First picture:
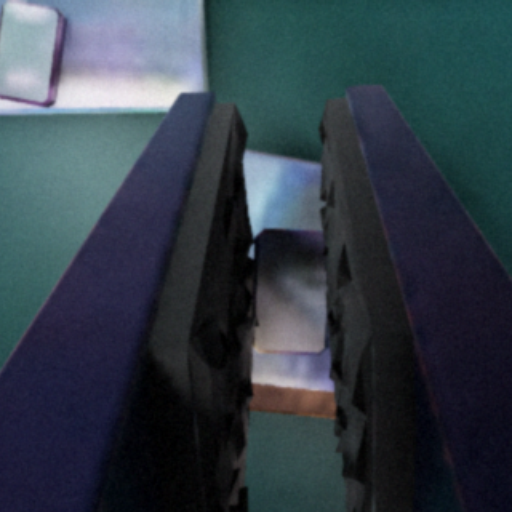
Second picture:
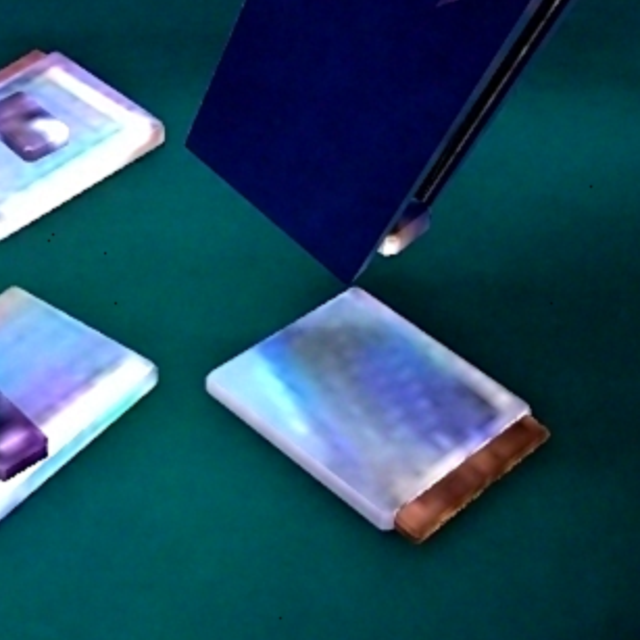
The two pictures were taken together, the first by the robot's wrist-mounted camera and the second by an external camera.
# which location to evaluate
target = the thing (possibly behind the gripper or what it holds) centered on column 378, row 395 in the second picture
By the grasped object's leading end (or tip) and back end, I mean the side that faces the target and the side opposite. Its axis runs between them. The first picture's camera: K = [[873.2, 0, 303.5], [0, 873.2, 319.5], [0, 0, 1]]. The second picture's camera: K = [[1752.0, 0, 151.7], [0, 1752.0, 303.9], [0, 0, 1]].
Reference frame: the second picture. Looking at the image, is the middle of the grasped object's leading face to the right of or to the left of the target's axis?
Left
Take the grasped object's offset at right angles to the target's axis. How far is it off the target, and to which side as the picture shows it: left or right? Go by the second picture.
3.7 mm to the left
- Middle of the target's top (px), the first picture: [309, 290]
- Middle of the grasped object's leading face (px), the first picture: [292, 290]
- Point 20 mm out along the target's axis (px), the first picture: [310, 305]
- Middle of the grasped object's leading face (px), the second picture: [368, 215]
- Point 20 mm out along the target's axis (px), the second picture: [390, 288]
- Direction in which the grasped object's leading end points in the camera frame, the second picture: [0.00, 0.72, 0.70]
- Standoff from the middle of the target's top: 32.1 mm
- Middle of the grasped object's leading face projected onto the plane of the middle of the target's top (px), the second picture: [351, 393]
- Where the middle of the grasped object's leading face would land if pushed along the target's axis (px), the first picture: [294, 270]
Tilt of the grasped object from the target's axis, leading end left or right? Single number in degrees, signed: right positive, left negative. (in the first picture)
0
